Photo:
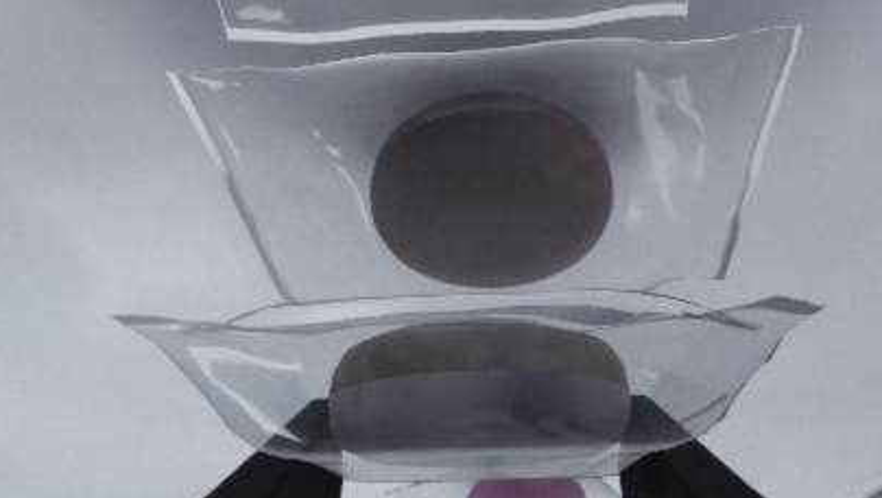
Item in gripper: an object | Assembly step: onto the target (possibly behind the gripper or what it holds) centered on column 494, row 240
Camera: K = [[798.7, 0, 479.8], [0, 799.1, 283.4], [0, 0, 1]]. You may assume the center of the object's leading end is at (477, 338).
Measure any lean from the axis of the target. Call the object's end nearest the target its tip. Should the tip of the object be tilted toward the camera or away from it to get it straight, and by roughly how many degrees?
Away from the camera, 15.6°
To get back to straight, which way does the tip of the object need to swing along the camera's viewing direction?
Away from the camera
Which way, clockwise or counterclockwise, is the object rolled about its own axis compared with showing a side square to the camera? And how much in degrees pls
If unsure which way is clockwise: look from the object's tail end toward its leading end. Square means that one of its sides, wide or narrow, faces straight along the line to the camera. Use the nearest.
1.5° counterclockwise
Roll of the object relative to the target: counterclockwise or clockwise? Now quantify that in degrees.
1.7° clockwise
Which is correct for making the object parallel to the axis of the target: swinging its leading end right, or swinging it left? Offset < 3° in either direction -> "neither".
neither
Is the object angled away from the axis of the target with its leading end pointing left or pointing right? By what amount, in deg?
0.2° right
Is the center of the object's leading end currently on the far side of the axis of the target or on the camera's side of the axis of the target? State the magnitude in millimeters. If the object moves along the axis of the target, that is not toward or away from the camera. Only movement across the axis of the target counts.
5.8 mm to the camera's side
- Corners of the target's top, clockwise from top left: (316, 143), (656, 122), (625, 312), (377, 325)
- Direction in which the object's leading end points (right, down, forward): [-0.02, -0.95, 0.32]
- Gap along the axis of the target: 22.0 mm
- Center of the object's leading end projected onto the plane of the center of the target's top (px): (474, 219)
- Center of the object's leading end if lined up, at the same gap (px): (498, 357)
